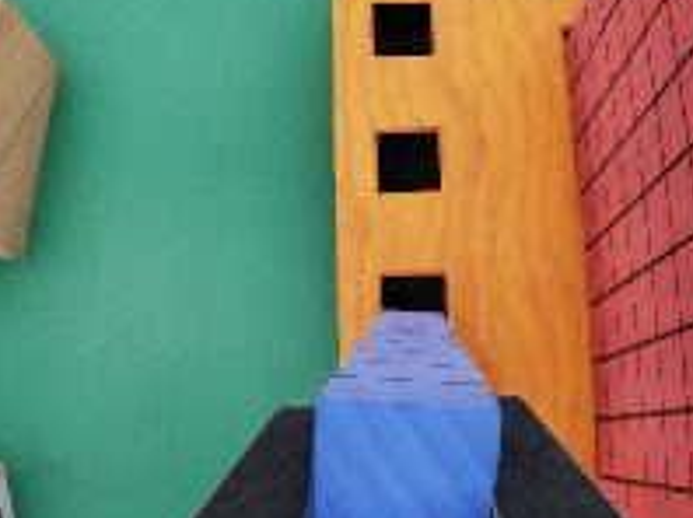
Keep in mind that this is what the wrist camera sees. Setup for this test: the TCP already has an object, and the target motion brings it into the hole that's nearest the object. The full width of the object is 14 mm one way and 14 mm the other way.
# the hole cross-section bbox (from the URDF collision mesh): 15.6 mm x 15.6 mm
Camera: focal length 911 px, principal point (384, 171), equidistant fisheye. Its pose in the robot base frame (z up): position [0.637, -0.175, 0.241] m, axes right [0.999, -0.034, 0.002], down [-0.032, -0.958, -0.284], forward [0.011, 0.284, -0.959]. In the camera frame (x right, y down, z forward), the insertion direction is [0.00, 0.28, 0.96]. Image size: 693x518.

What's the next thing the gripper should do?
Tilt the object's tail end 11° toward the top of the picture, pivoting on its lower end. Twist it 5° anticlockwise, as seen from its tail end. Shift the object 1.1 mm to the right and 8.8 mm toward the top of the picture. Then guide it straight in.
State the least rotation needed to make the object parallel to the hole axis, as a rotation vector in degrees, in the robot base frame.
[-10, 2, 0]
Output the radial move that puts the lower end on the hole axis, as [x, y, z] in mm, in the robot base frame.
[1.4, 8.8, 0.0]
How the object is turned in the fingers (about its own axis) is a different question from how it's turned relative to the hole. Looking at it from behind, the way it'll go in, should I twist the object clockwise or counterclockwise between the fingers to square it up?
counterclockwise
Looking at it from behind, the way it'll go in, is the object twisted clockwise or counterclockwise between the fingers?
clockwise
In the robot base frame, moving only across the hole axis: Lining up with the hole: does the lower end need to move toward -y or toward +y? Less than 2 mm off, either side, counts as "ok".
+y
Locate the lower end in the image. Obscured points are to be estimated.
(411, 342)
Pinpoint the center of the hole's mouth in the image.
(415, 307)
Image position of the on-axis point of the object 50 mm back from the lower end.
(409, 366)
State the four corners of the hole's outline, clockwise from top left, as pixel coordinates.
(379, 274), (448, 271), (451, 340), (381, 342)
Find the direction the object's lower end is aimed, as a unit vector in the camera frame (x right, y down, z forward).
[0.03, 0.10, 0.99]
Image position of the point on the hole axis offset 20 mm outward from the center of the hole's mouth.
(418, 294)
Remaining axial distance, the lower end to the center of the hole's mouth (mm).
Unclear when looking along the axis: about 0 to 15 mm. A side view would settle it.
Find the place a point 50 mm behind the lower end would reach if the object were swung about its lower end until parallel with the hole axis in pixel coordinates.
(419, 313)
